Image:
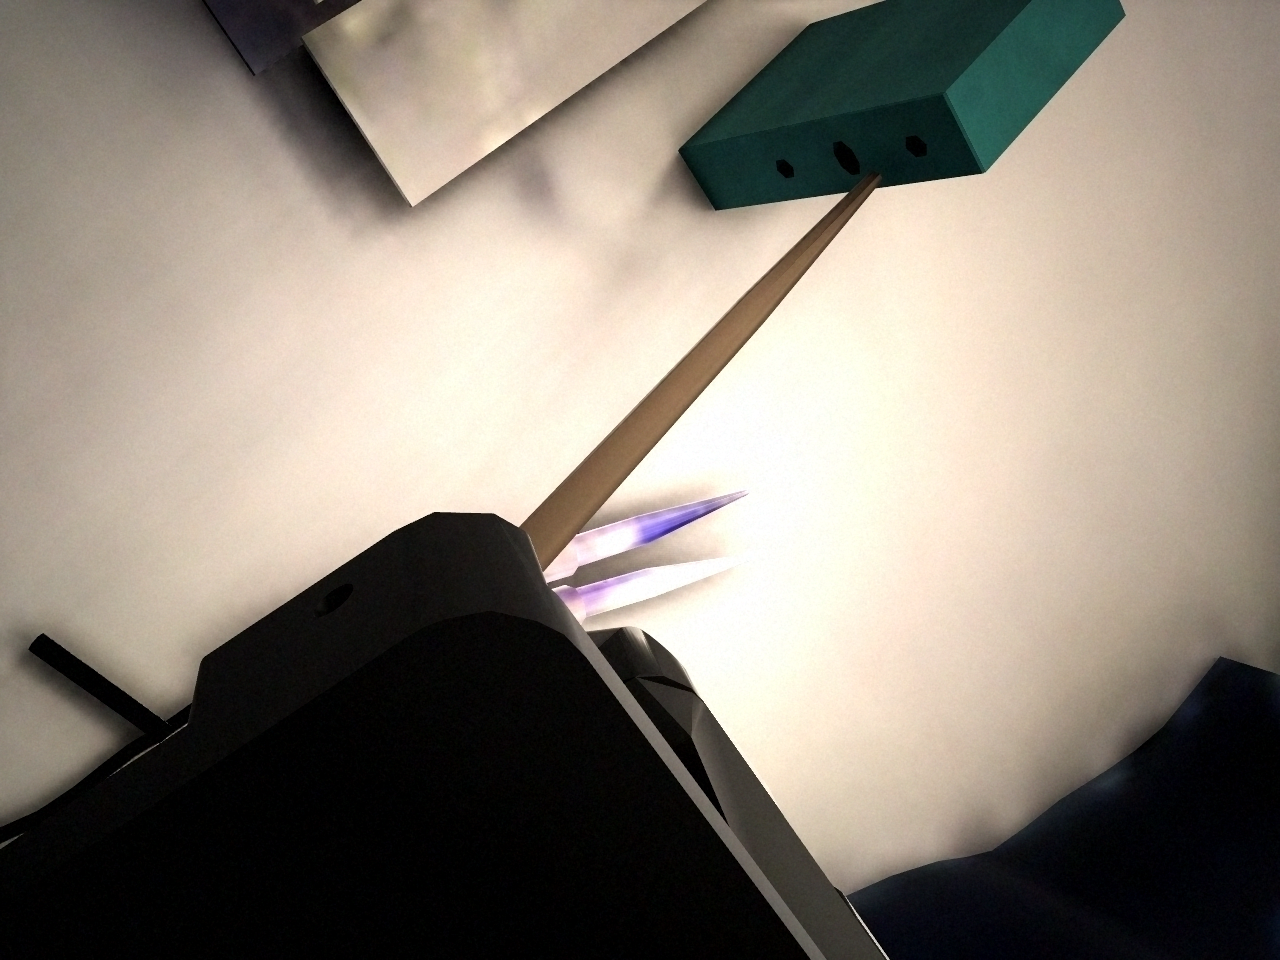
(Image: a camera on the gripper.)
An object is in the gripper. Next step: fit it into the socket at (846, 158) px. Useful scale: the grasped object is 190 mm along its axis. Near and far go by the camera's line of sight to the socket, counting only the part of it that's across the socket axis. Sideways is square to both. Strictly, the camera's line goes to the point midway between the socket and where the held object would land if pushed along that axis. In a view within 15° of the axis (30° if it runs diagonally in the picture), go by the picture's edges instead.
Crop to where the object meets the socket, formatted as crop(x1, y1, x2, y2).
crop(740, 80, 990, 330)
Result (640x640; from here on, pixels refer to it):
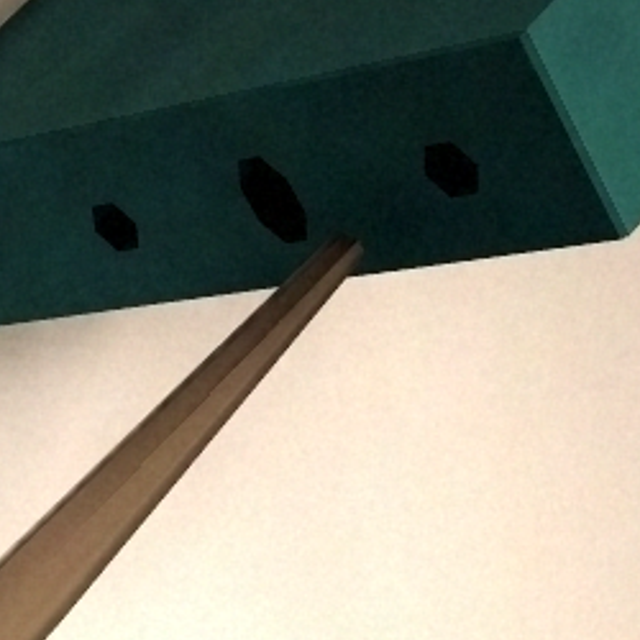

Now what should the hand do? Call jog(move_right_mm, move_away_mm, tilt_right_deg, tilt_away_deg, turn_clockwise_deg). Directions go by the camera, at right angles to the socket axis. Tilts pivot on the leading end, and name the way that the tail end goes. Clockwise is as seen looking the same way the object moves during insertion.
jog(-5.8, 6.4, 0, 1, 0)

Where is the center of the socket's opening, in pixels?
[272, 200]

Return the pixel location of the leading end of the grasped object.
[346, 248]

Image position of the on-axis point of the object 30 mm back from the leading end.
[79, 537]

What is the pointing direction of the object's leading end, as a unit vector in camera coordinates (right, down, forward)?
[0.62, -0.69, 0.37]

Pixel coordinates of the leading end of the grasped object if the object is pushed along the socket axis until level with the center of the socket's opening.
[375, 217]

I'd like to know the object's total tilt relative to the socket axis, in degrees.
1.2°

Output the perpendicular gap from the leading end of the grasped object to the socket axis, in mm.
8.6 mm
